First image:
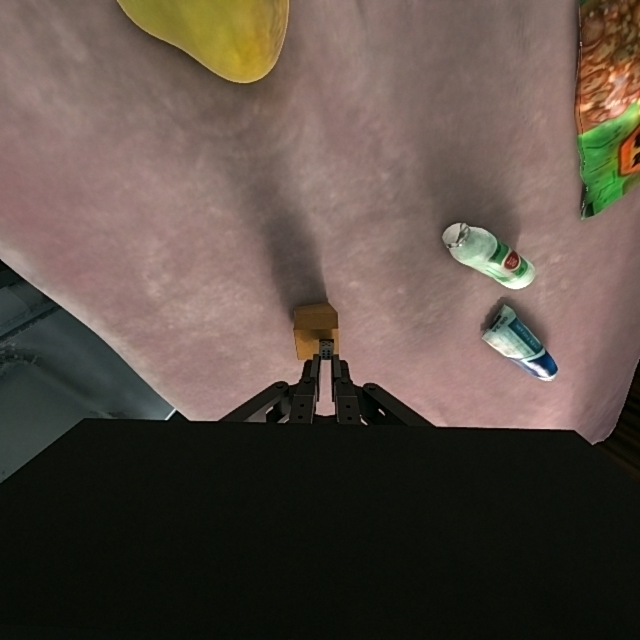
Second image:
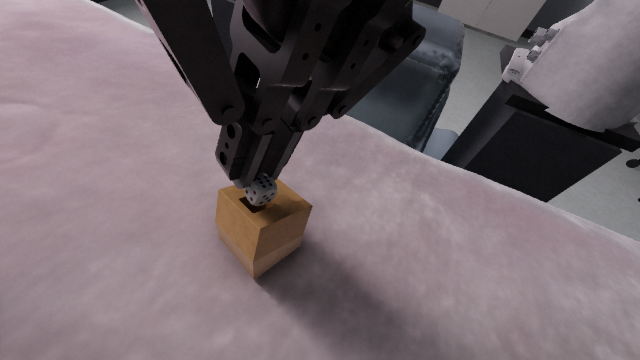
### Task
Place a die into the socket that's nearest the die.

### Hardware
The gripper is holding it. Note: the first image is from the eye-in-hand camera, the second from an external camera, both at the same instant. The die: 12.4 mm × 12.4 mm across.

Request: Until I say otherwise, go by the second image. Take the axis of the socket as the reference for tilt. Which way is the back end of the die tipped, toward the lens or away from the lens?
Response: Toward the lens
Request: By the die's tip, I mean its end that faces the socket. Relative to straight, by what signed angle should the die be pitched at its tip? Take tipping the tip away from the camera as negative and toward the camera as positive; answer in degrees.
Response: +11°
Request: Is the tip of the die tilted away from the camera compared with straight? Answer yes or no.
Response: yes
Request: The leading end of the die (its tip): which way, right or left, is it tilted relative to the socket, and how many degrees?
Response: Left, 10°
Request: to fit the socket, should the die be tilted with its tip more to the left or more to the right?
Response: right
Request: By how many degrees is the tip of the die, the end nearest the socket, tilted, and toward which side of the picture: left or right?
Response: 10° to the left
